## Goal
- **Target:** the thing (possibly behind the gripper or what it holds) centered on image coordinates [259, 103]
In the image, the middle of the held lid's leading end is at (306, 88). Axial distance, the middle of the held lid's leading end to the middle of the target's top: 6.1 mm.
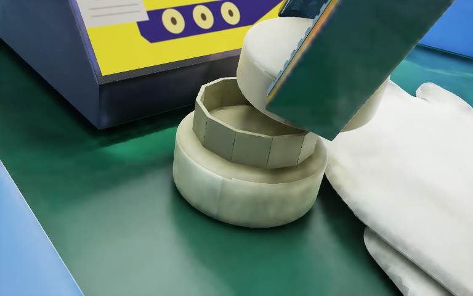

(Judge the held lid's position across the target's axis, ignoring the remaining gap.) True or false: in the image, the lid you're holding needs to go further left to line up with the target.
True
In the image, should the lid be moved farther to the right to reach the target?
No
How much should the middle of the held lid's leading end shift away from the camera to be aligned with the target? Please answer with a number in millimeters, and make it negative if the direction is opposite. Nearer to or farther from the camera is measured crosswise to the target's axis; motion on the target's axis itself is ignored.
-8.0
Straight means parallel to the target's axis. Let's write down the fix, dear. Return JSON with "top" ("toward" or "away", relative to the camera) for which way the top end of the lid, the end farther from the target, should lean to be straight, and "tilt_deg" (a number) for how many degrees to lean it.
{"top": "away", "tilt_deg": 8}
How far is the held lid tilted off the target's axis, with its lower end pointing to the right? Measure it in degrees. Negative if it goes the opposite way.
-3
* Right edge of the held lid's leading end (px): (376, 106)
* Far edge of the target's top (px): (267, 78)
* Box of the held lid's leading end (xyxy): [235, 50, 376, 134]
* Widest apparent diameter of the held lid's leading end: 145 px
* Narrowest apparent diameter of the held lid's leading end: 77 px
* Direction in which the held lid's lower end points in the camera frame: [-0.17, 0.74, 0.65]
